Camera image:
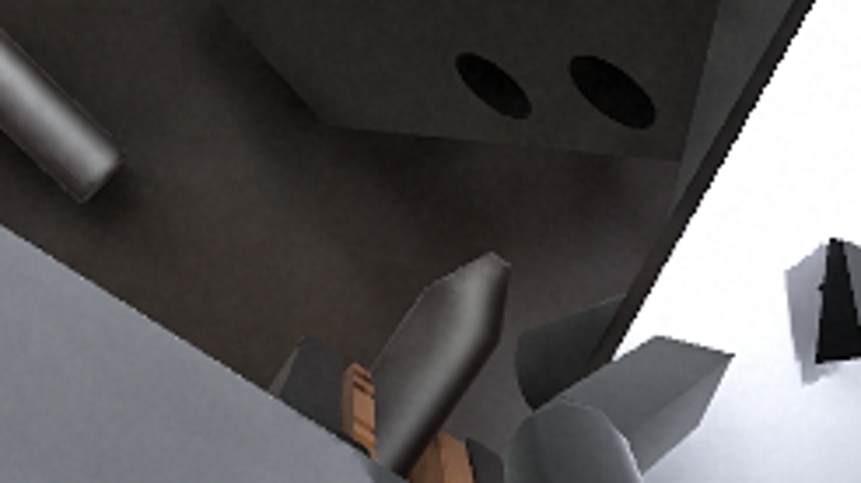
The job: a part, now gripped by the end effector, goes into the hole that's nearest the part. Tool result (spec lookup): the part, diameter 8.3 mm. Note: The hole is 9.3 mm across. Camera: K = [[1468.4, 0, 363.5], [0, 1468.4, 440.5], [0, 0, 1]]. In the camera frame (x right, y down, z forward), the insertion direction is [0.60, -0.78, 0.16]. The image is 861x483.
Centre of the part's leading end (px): (500, 259)
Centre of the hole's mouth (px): (612, 92)
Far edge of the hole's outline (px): (598, 110)
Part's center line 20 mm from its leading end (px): (377, 441)
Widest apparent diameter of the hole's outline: 106 px
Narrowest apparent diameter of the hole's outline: 47 px
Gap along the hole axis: 17.5 mm
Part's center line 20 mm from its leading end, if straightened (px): (364, 436)
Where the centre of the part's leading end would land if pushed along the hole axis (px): (614, 112)
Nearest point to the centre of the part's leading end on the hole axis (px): (495, 243)
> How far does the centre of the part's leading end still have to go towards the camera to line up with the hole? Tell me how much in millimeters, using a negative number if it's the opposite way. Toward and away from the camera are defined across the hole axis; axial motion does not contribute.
+2.8
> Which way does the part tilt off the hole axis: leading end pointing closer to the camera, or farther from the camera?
Closer
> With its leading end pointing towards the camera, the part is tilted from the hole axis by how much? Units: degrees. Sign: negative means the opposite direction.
+23
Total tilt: 23°
